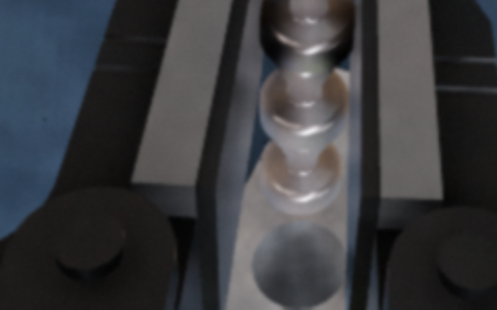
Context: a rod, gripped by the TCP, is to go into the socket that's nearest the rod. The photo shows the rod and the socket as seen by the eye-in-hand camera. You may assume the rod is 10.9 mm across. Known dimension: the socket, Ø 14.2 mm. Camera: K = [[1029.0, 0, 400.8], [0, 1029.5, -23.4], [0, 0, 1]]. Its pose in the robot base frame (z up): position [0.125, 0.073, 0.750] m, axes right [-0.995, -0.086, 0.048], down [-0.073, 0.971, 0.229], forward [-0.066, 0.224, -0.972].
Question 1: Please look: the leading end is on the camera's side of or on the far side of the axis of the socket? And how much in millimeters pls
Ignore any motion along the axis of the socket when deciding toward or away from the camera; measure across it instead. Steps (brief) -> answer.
Leading end at [300, 181], socket at [300, 263]
Gap along the axis ≈ 20.9 mm
Pushed straight in, it lands at [299, 253]
Its miss has a component of 9.8 px away from the camera
Scale that way ≈ 6.14 px/mm
Offset = 9.8 / 6.14 = 1.6 mm
Answer: 1.6 mm to the far side
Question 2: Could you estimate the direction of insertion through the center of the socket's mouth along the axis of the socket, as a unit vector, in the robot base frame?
[-0.01, 0.82, -0.57]
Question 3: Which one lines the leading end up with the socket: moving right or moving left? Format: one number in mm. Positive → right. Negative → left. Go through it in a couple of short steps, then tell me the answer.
Leading end at [300, 181], socket at [300, 263]
Gap along the axis ≈ 20.9 mm
Pushed straight in, it lands at [299, 253]
Its miss has a component of 1.1 px left
Scale that way ≈ 6.67 px/mm
Offset = 1.1 / 6.67 = 0.2 mm
Answer: 0.2
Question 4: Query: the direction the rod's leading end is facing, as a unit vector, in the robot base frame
[0.00, 0.82, -0.57]
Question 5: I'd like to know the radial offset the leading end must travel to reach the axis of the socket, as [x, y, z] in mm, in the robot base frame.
[-0.3, 0.9, 1.3]
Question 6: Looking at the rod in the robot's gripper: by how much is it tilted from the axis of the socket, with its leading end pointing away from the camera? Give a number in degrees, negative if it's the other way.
0
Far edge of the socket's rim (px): [301, 220]
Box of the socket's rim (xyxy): [252, 221, 347, 308]
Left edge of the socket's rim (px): [252, 263]
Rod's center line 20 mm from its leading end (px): [304, 96]
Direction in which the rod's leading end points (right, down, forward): [-0.10, 0.67, 0.74]
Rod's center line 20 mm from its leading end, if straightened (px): [302, 95]
